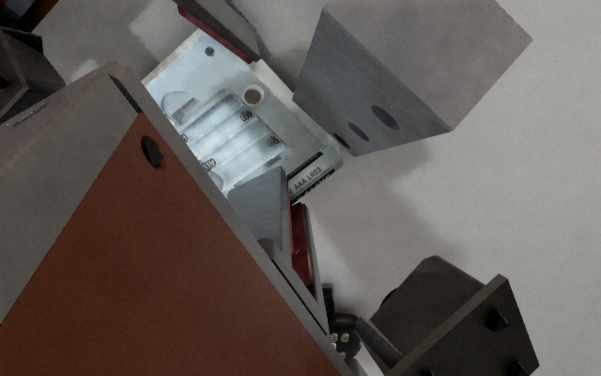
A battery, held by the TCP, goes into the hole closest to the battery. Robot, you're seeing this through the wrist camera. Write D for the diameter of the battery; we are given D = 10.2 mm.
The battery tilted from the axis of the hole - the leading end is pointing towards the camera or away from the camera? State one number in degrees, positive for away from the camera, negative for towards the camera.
8.8
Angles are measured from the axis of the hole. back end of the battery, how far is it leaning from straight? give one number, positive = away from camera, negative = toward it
-8.8°
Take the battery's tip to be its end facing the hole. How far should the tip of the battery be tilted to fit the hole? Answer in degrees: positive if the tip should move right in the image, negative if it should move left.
-10.3°
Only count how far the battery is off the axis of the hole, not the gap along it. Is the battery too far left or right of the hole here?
left
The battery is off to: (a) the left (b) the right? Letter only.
a
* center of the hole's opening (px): [358, 131]
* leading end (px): [335, 154]
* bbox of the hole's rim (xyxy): [347, 122, 369, 141]
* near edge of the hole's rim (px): [360, 129]
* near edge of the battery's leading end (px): [338, 151]
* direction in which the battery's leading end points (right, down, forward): [0.78, -0.60, 0.19]
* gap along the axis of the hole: 12.3 mm
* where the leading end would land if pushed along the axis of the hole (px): [357, 130]
